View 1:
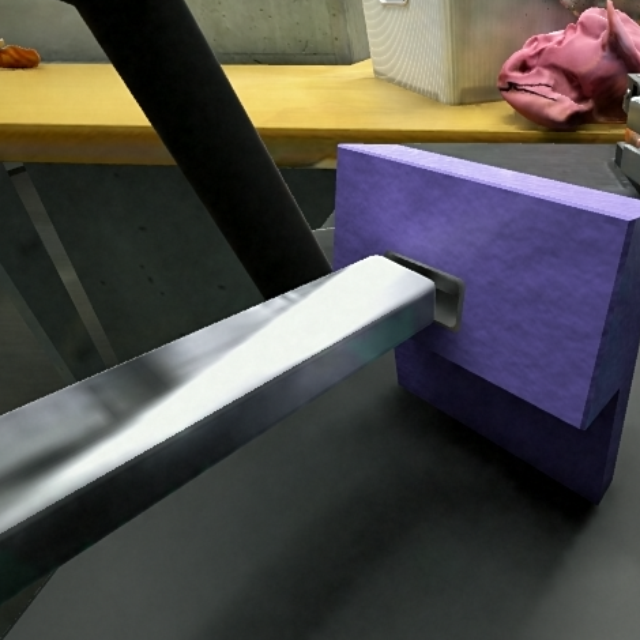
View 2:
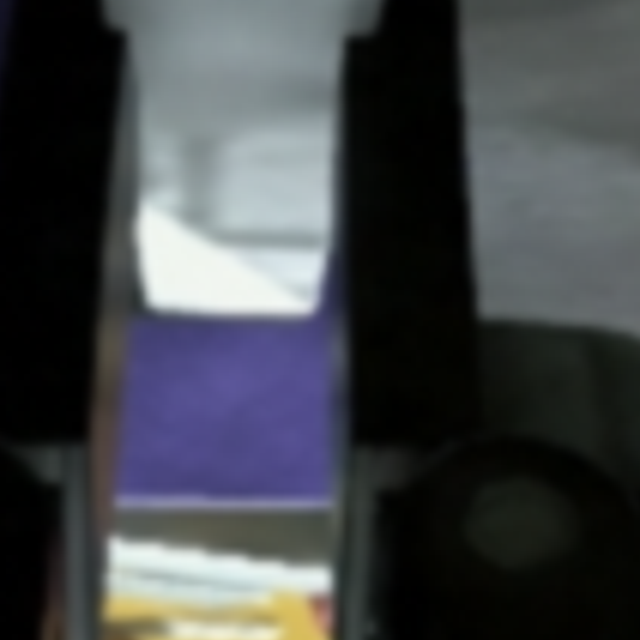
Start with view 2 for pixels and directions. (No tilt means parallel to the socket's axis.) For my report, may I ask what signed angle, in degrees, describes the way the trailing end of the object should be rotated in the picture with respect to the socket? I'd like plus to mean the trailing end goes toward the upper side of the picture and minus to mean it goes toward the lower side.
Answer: -8°
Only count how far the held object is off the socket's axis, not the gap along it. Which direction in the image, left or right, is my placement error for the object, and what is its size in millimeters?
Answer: Right, 2.4 mm
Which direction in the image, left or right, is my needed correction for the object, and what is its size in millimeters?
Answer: Left, 2.4 mm
